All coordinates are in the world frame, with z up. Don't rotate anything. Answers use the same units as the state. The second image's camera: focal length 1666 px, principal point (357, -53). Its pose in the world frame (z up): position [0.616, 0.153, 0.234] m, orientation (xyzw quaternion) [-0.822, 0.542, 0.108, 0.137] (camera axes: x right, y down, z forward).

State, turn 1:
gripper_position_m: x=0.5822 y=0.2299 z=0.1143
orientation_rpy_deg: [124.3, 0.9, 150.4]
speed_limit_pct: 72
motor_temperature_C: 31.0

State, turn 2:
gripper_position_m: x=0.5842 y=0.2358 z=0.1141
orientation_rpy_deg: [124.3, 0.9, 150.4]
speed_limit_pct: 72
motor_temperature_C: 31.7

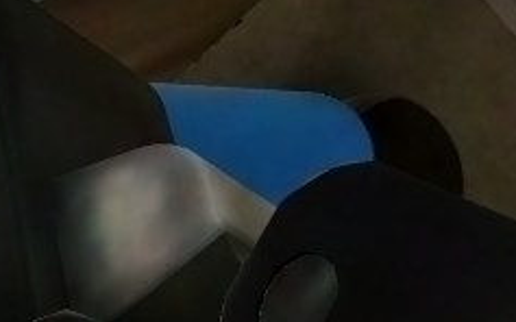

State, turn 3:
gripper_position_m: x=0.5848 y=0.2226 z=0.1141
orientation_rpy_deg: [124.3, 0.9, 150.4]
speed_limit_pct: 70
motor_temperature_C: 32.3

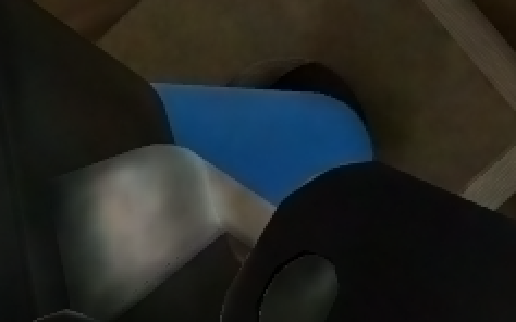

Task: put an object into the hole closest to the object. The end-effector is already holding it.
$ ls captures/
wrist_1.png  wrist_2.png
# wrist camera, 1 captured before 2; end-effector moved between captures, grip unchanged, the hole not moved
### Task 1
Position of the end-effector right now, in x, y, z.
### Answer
x=0.5848 y=0.2226 z=0.1141
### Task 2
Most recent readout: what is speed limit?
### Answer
70%
